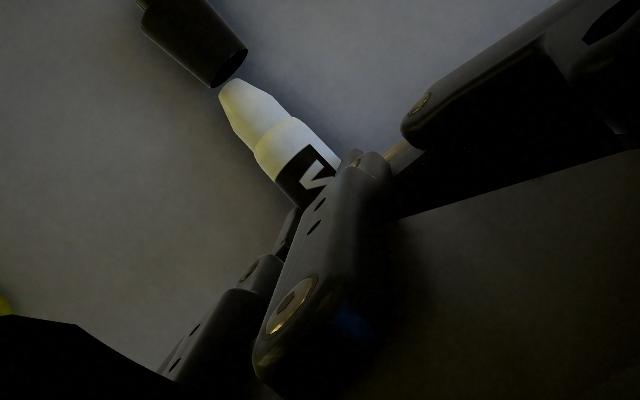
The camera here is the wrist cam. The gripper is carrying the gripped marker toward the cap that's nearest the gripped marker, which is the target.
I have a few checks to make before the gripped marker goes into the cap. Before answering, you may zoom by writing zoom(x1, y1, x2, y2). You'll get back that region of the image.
zoom(130, 0, 320, 190)
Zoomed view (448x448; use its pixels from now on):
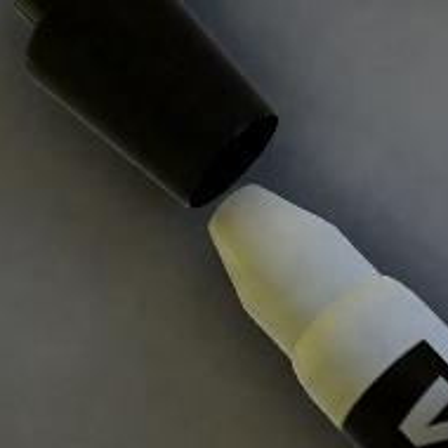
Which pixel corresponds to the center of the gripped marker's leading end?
x=234, y=209
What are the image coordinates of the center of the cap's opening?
x=232, y=160
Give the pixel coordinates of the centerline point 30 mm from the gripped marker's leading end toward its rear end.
x=404, y=390
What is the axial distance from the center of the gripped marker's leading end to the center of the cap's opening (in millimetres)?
4 mm
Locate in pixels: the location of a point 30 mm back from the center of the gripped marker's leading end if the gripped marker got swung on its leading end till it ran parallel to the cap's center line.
x=415, y=386
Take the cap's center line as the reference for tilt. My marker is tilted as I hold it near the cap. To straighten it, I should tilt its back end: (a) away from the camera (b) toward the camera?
a
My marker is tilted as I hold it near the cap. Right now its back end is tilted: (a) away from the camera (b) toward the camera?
b
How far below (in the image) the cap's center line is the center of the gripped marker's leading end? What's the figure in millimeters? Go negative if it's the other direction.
4
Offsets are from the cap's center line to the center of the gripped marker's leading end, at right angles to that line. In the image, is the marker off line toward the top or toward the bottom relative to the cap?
Toward the bottom
